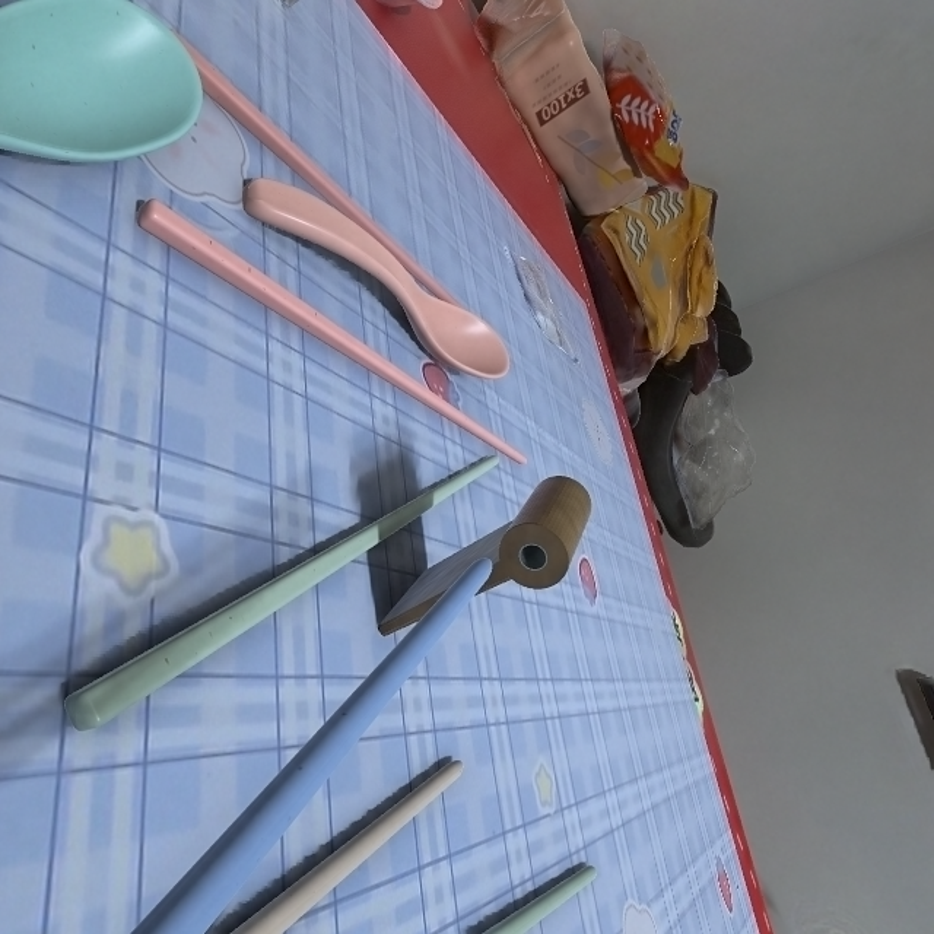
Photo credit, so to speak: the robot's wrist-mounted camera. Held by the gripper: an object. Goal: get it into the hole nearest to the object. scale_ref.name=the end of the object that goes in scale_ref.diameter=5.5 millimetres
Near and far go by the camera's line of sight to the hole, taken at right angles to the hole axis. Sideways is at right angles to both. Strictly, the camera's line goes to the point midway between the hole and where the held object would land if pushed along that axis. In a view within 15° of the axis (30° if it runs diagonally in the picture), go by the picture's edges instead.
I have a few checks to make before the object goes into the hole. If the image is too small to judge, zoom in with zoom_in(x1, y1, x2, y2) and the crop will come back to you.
zoom_in(440, 460, 590, 610)
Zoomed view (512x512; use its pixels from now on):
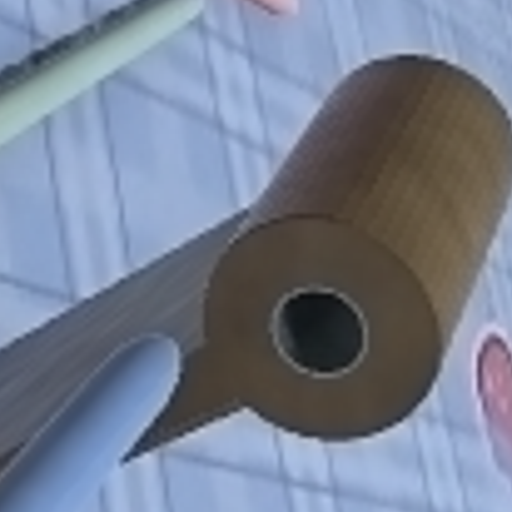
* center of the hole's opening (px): x=319, y=331
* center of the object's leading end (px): x=167, y=344
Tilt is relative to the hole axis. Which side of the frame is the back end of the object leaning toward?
Left
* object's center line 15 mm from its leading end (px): x=81, y=444
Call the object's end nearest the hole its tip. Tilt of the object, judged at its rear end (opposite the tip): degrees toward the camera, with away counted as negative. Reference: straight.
-4°
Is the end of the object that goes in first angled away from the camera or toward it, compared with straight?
toward
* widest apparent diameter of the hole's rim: 92 px
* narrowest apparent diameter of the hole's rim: 79 px
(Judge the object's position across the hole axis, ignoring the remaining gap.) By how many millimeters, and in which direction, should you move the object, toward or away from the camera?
2.9 mm away from the camera
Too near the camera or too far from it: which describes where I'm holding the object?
Too near the camera.
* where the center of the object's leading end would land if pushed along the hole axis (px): x=235, y=243
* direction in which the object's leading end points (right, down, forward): [0.41, -0.32, 0.85]
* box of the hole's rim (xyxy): [275, 290, 363, 372]
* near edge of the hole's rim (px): x=340, y=297
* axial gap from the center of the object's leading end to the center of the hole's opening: 18.5 mm
